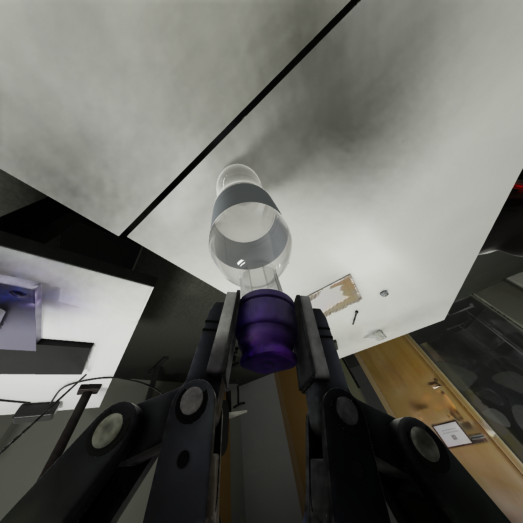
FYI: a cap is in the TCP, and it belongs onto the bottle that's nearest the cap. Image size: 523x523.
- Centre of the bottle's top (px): (264, 301)
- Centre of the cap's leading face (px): (266, 307)
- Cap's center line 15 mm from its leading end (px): (266, 333)
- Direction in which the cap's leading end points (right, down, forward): [0.03, -0.61, 0.80]
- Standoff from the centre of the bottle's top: 0.007 m
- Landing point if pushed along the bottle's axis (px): (264, 298)
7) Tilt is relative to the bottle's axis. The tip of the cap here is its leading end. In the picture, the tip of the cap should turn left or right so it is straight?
left
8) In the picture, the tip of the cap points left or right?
right
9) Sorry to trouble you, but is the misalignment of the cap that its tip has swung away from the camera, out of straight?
Yes
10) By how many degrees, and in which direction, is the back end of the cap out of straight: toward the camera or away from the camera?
6°, toward the camera
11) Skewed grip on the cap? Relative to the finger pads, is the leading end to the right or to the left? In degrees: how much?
0°
